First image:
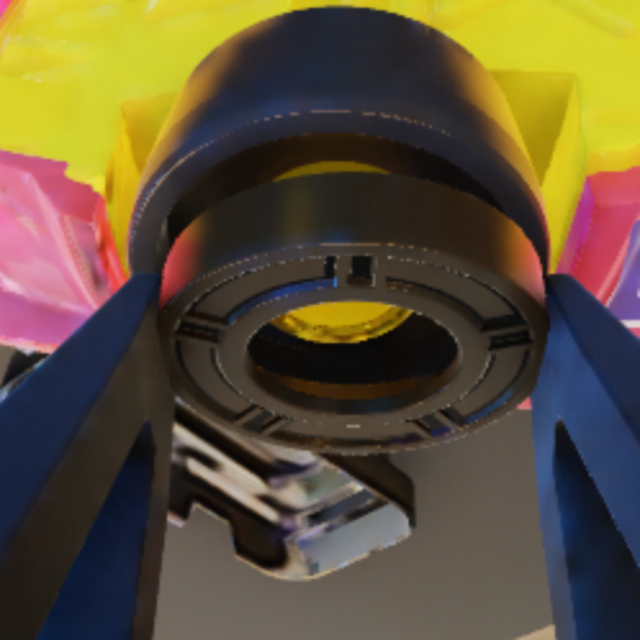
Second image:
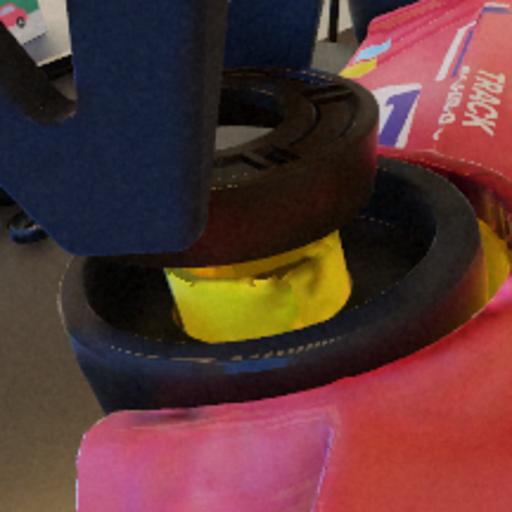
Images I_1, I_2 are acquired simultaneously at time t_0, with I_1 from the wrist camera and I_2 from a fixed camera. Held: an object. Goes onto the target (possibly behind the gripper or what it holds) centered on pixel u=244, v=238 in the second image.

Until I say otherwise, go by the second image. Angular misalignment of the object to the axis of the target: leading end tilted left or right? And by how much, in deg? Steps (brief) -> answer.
Leading end at (197,182)
10 mm back along its center line: (189,103)
If it were straight, that would be at (174,105)
The difference has a component of 14.7 px right
At about 8.94 px/mm, that's 14.7 / 8.94 = 1.6 mm
Its tail end leans asin(1.6 / 10) = 9° that way, so its leading end points left
So: Left, 9°

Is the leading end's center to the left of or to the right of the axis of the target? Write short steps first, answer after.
Leading end at (197,182), target at (244,238)
Gap along the axis ≈ 6.8 mm
Pushed straight on, it lands at (211,230)
Its miss has a component of 29.4 px left
Scale that way ≈ 8.52 px/mm
Offset = 29.4 / 8.52 = 3.5 mm
So: Left

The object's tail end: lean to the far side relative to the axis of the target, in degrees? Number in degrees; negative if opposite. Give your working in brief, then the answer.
If it were straight, the object would be seen about 68° from end-on
It's seen about 64° from end-on
Its tail end leans 68 - 64 = 4° to the near side, so its leading end points to the far side
So: -4

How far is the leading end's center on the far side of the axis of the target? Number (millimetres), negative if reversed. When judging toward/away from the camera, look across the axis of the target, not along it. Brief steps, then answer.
The second image: leading end at (197,182), target at (244,238)
The first image: leading end at (352,295), target at (333,283)
Let g be the gap along the axis, d the offset away from the second image's camera, and s the offset to the right in the second image
s ≈ -3.5 mm
In the second image it looks 7.9 mm out along the axis: 0.88 g + 0.47 d + 0.01 s = 7.9
In the first image it looks 2.0 mm across the axis (right is positive): 0.88 d + 0.47 s = 2.0
Solving: g = 6.8 mm, d = 4.1 mm
So: 4.1
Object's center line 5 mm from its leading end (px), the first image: (352,335)
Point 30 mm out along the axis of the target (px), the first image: (324,508)
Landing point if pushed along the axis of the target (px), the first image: (353,251)
